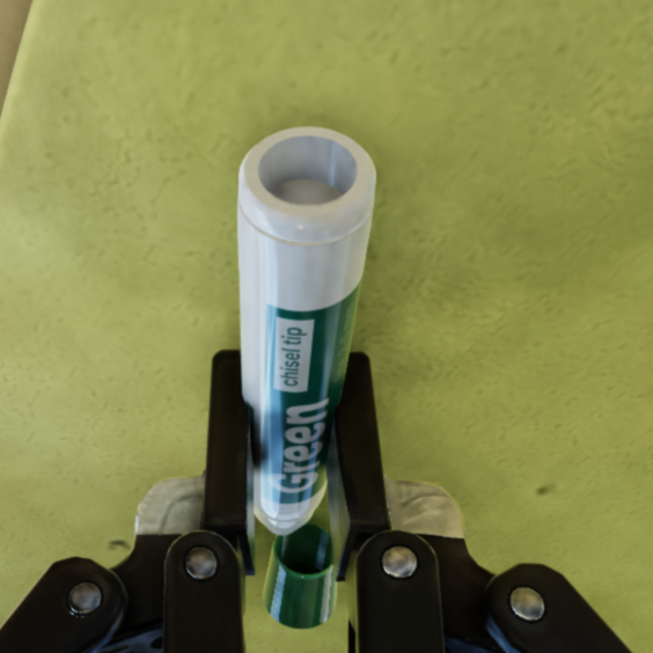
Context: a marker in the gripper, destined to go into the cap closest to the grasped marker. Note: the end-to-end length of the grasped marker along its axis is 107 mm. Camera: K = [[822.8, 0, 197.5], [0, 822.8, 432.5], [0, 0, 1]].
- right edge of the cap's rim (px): x=336, y=552
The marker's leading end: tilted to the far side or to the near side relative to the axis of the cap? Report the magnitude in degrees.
far side, 12°
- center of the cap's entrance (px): x=305, y=548
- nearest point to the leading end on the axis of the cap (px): x=308, y=528
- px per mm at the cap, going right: 4.2
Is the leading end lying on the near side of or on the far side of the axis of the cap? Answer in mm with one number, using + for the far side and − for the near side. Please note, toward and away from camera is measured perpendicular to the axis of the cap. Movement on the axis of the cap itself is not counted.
1.5
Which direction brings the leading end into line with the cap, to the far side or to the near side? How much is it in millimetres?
near side, 1.5 mm
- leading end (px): x=282, y=519
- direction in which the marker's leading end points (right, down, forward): [0.06, 0.50, 0.86]
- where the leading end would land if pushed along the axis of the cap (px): x=280, y=540
